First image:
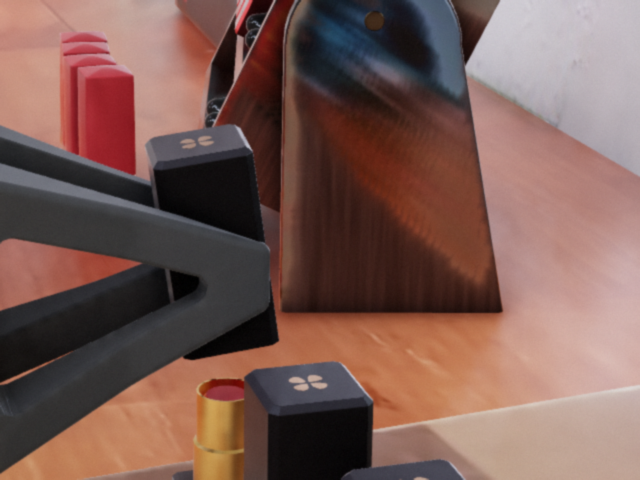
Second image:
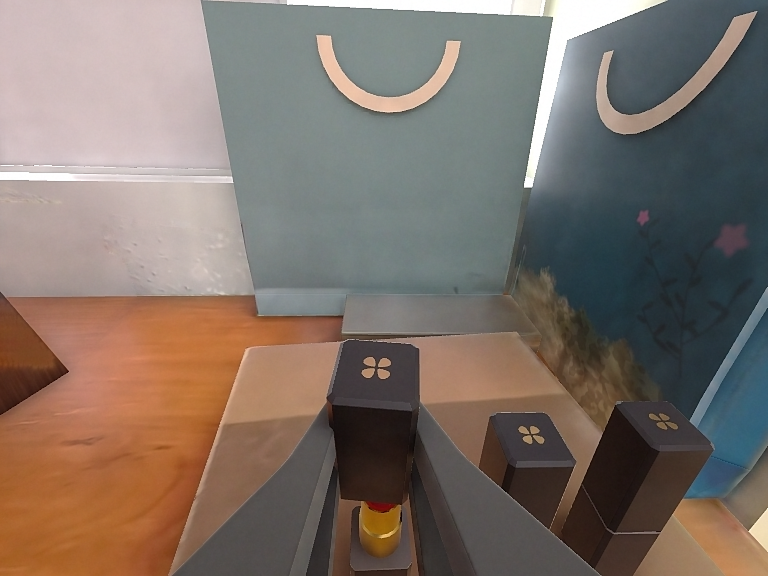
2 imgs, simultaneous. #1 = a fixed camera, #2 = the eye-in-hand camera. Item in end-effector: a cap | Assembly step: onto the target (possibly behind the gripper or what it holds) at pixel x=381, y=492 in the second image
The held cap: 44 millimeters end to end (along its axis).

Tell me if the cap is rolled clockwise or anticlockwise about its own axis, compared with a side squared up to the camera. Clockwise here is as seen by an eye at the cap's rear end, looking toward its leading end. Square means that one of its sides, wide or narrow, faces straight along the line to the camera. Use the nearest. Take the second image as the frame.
clockwise
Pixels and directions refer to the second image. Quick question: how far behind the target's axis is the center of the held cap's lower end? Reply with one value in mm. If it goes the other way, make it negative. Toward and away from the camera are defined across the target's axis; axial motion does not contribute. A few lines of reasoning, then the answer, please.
The second image: leading end at [374, 466], target at [381, 492]
The first image: leading end at [225, 334], target at [226, 389]
Let g be the gap along the axis, d the offset away from the second image's camera, and s the offset to the right in the second image
s ≈ -2.4 mm
In the second image it looks 6.8 mm out along the axis: 0.55 g + 0.84 d + 0.01 s = 6.8
In the first image it looks 12.0 mm out along the axis: 0.92 g + 0.08 d - 0.39 s = 12.0
Solving: g = 12.0 mm, d = 0.3 mm
=> 0.3
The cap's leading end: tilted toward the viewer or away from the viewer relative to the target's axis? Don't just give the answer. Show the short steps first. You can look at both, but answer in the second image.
Leading end at [374, 466]
30 mm back along its center line: [375, 404]
If it were straight, that would be at [376, 392]
The difference has a component of 11.7 px toward the viewer
At about 2.74 px/mm, that's 11.7 / 2.74 = 4.3 mm
Its rear end leans asin(4.3 / 30) = 8° that way, so its leading end points away from the viewer
=> away
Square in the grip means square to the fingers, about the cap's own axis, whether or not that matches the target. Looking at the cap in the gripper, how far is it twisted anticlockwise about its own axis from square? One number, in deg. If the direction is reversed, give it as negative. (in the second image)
-7
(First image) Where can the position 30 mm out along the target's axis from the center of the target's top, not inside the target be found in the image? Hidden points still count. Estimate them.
[227, 259]
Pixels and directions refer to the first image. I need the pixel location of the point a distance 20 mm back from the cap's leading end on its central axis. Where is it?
[212, 248]
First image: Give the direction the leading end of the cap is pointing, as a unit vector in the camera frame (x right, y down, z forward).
[0.12, 0.93, 0.36]
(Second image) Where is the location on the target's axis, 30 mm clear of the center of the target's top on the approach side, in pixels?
[384, 425]
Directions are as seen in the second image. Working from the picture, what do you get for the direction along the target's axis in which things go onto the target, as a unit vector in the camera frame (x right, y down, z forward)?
[-0.03, 0.90, 0.44]
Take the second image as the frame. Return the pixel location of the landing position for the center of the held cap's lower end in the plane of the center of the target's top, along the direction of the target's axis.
[374, 491]
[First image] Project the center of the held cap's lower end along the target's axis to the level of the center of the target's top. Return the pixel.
[225, 385]
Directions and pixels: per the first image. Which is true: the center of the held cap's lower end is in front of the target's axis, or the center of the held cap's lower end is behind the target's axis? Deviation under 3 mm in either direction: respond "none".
none
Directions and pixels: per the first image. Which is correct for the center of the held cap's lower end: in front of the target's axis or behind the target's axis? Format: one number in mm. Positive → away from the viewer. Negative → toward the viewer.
2.4
